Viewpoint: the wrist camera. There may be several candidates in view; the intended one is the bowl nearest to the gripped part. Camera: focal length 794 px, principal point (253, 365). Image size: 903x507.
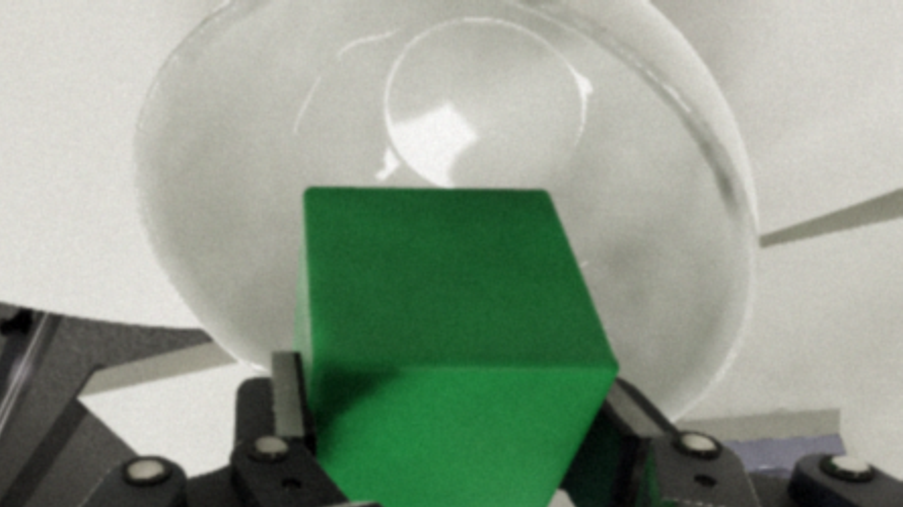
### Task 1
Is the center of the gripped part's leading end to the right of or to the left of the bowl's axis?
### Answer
Right
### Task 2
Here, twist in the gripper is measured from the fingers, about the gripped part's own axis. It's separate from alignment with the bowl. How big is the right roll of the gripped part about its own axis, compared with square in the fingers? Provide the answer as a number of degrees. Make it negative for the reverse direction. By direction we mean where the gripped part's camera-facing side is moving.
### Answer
+1
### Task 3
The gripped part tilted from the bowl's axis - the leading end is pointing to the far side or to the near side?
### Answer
Far side
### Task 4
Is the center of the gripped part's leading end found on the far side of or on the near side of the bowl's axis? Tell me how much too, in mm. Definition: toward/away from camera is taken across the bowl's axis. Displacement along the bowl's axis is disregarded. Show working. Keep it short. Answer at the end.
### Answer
Leading end at (407, 276), bowl at (402, 275)
Gap along the axis ≈ 14.8 mm
Pushed straight in, it lands at (427, 234)
Its miss has a component of 47.6 px to the near side
Scale that way ≈ 2.94 px/mm
Offset = 47.6 / 2.94 = 16.2 mm
Final answer: Near side, 16.2 mm
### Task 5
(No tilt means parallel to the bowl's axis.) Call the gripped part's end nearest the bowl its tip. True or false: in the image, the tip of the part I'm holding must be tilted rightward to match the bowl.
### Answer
True
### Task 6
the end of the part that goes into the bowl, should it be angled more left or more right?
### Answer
right
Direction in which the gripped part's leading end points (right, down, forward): [0.01, -0.74, 0.67]
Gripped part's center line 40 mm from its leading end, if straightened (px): (345, 413)
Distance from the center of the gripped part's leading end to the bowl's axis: 16.2 mm
